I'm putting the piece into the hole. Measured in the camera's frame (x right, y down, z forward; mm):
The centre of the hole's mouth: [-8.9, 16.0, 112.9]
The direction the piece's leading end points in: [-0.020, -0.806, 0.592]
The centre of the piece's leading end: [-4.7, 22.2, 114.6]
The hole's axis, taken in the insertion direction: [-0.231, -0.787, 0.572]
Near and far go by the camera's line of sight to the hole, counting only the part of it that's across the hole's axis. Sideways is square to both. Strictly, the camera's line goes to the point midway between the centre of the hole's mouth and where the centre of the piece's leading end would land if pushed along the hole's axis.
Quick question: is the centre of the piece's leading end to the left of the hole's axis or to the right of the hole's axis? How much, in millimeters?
right, 2.8 mm

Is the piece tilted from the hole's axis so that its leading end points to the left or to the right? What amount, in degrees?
right, 12 deg

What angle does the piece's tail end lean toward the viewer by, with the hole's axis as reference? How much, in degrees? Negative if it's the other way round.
1

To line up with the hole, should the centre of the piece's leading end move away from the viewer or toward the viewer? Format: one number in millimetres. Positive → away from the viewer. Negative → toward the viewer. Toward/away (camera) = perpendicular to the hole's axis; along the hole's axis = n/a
-5.2
